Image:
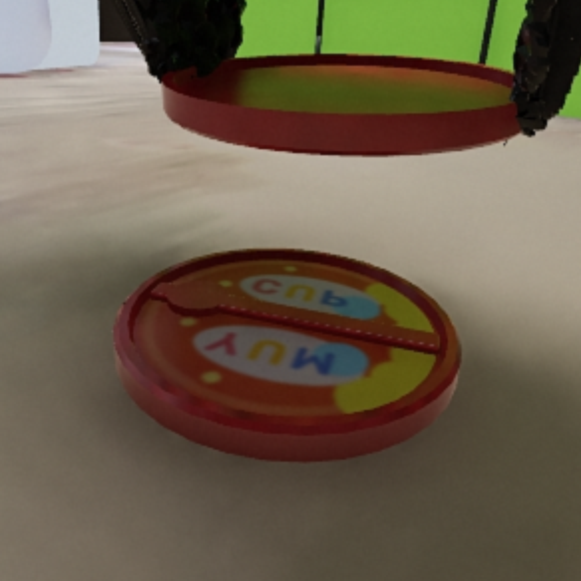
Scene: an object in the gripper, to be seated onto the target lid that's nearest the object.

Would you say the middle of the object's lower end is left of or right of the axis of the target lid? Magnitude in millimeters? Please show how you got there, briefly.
Leading end at (343, 106), target lid at (287, 311)
Gap along the axis ≈ 29.2 mm
Pushed straight on, it lands at (325, 290)
Its miss has a component of 36.0 px right
Scale that way ≈ 6.43 px/mm
Offset = 36.0 / 6.43 = 5.6 mm
Answer: Right, 5.6 mm

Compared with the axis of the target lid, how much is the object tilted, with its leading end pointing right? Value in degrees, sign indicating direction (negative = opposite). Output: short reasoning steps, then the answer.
Leading end at (343, 106)
10 mm back along its center line: (347, 31)
If it were straight, that would be at (350, 31)
The difference has a component of 3.3 px left
At about 7.47 px/mm, that's 3.3 / 7.47 = 0.4 mm
Its top leans asin(0.4 / 10) = 2° that way, so its leading end points right
Answer: 2

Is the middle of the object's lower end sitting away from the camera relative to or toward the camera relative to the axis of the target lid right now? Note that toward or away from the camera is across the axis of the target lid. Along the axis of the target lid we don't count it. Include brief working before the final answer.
Leading end at (343, 106), target lid at (287, 311)
Gap along the axis ≈ 29.2 mm
Pushed straight on, it lands at (325, 290)
Its miss has a component of 24.3 px away from the camera
Scale that way ≈ 3.04 px/mm
Offset = 24.3 / 3.04 = 8.0 mm
Answer: Away

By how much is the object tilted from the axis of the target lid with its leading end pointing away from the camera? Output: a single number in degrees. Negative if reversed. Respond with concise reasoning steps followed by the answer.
If it were straight, the object would be seen about 83° from end-on
It's seen about 78° from end-on
Its top leans 83 - 78 = 5° toward the camera, so its leading end points away from the camera
Answer: 5
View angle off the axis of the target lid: 61 deg
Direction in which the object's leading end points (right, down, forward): [0.00, 0.90, 0.43]
